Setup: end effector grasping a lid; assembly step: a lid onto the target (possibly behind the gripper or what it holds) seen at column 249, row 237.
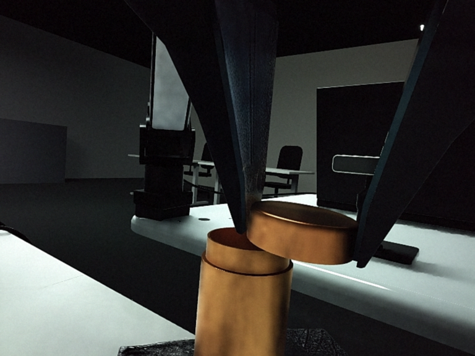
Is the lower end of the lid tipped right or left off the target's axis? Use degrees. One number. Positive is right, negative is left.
-4
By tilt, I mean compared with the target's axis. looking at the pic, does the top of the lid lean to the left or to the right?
right
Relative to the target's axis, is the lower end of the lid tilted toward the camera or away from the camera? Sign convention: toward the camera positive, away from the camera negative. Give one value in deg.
-1
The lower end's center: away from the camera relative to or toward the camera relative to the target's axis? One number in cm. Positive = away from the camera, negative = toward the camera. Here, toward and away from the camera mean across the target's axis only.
-1.21
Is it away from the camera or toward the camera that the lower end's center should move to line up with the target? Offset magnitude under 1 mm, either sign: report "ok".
away
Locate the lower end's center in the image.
[298, 243]
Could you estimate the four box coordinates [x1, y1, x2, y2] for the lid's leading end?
[246, 227, 353, 265]
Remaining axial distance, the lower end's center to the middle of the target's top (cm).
0.32 cm
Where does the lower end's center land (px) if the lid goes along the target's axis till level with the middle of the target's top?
[297, 253]
